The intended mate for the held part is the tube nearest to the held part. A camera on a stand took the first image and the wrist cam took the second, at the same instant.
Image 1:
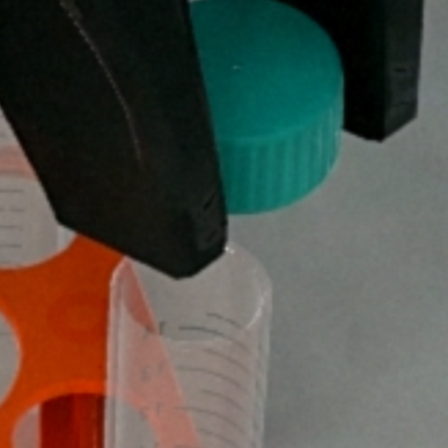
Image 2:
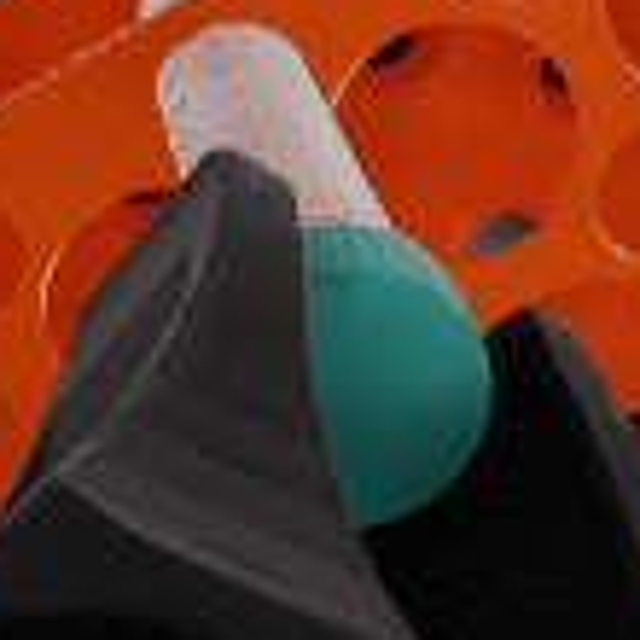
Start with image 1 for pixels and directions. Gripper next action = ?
Move the held part 3.5 mm to the left and 0.9 mm toward the viewer. Then slide it straight on.
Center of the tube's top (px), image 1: (191, 290)
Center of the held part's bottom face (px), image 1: (233, 139)
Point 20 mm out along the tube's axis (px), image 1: (197, 151)
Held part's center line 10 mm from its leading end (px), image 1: (237, 68)
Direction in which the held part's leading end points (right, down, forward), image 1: [-0.03, 0.66, 0.76]
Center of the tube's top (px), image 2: (315, 291)
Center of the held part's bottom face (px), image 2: (331, 350)
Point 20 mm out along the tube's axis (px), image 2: (350, 382)
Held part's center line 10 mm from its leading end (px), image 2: (354, 402)
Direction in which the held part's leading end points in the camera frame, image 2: [-0.13, -0.16, 0.98]
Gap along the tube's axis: 21.0 mm
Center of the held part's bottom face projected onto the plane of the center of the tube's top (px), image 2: (296, 257)
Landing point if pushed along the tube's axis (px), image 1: (225, 286)
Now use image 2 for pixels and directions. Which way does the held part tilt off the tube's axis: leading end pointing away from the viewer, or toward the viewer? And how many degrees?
0 degrees
